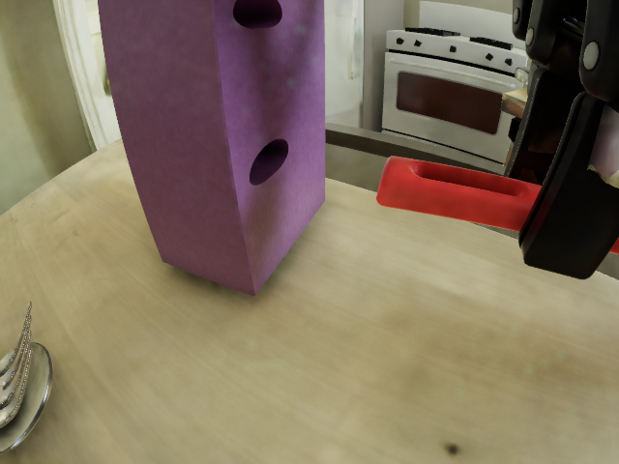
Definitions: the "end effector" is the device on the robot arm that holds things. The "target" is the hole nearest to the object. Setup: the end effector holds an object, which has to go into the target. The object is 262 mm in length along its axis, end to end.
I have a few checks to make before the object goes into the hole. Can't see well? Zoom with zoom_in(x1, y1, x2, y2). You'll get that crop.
zoom_in(170, 0, 550, 380)
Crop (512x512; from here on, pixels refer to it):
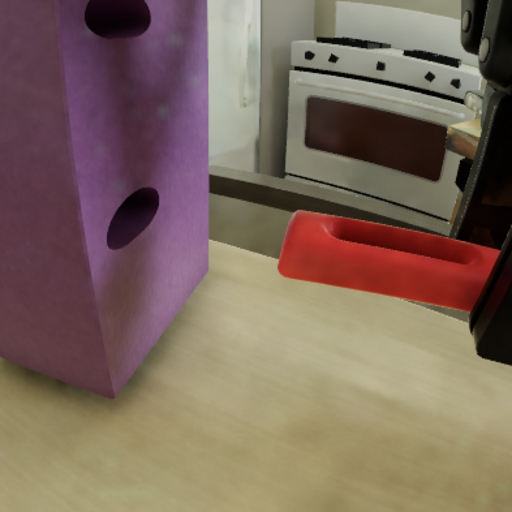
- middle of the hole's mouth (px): (135, 214)
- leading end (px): (283, 238)
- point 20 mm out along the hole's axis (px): (223, 228)
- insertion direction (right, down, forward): [-0.92, -0.22, 0.33]
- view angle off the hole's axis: 61°
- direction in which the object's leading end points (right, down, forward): [-0.94, -0.18, 0.28]
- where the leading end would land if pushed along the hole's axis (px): (133, 214)
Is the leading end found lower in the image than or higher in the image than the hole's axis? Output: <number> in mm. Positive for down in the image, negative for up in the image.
0
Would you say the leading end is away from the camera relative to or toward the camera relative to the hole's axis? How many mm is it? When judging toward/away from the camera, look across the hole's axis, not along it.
1 mm toward
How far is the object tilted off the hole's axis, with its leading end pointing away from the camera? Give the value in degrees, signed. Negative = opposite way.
-3
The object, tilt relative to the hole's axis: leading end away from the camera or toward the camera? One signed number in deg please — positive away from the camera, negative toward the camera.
-3
